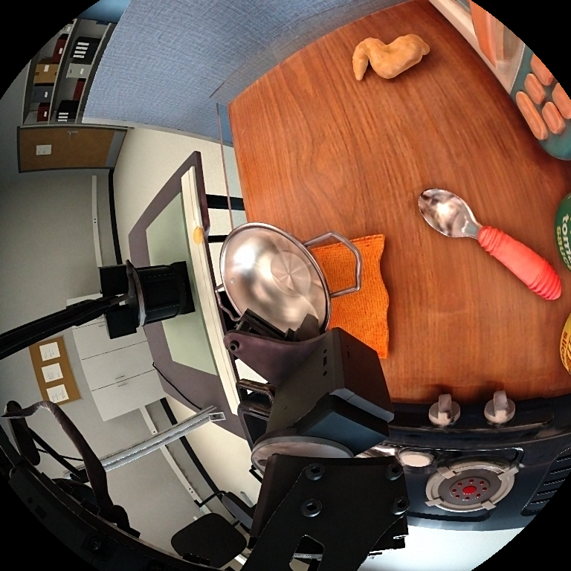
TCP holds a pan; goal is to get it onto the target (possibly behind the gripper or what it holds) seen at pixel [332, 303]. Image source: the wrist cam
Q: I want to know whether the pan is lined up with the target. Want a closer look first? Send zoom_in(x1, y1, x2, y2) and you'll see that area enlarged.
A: zoom_in(190, 160, 540, 510)
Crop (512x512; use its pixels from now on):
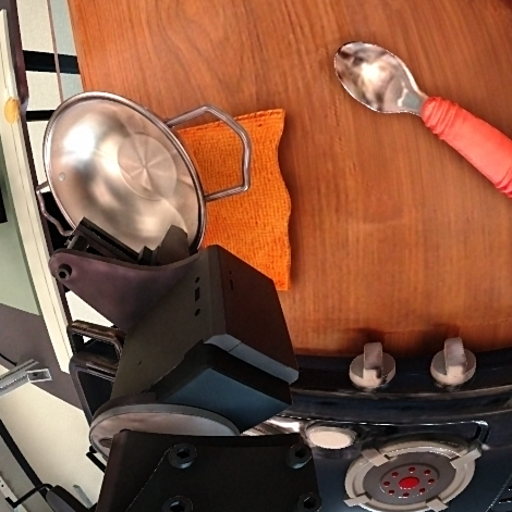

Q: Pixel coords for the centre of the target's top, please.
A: (208, 210)

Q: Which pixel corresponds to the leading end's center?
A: (146, 167)

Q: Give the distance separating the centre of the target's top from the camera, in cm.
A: 20.9 cm

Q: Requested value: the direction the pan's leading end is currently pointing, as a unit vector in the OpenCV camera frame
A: [0.57, -0.43, 0.70]

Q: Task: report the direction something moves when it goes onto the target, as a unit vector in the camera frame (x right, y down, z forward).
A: [0.62, -0.16, 0.77]

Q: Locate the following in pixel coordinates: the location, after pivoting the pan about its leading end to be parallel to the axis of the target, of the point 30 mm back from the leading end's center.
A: (108, 175)

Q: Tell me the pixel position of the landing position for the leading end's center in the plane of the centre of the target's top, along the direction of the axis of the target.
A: (178, 160)

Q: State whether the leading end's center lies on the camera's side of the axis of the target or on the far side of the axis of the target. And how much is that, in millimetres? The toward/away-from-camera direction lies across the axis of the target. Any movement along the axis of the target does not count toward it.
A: far side, 9.5 mm

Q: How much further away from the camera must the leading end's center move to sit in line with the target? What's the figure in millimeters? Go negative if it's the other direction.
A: -9.5

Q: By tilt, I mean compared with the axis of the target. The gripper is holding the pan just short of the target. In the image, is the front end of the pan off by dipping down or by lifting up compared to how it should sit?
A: up

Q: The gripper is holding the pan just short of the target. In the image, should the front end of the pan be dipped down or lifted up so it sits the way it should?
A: down
